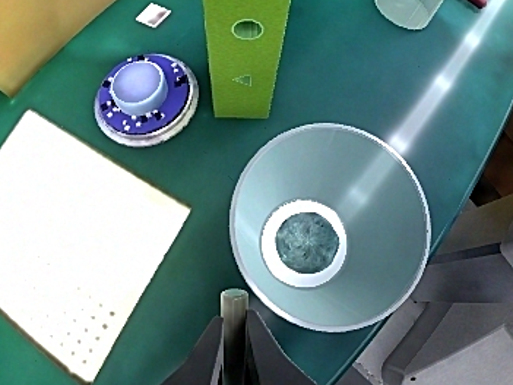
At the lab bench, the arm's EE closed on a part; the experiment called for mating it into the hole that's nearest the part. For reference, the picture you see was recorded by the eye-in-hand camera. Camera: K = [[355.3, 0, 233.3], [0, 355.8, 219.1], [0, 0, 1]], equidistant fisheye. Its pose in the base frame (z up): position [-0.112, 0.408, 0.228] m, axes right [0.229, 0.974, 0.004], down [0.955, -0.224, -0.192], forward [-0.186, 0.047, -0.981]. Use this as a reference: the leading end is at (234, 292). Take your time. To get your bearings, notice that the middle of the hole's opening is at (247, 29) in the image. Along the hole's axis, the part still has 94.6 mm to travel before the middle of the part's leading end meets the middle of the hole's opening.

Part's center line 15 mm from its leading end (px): (234, 335)
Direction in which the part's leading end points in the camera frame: [0.01, -0.99, -0.14]
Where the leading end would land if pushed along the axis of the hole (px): (240, 38)
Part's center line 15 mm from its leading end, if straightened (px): (233, 340)
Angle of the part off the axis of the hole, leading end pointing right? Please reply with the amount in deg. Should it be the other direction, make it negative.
-1
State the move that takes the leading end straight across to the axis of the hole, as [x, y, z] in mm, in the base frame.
[0.7, 2.6, 5.1]
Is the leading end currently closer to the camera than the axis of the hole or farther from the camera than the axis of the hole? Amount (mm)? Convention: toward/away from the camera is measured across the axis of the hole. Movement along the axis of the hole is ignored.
5.0 mm farther
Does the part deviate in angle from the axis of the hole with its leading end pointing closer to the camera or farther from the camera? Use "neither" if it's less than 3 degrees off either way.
Closer
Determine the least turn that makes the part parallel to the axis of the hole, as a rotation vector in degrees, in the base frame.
[-5, -18, -1]
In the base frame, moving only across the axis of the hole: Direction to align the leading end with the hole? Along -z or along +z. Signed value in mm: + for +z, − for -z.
5.1
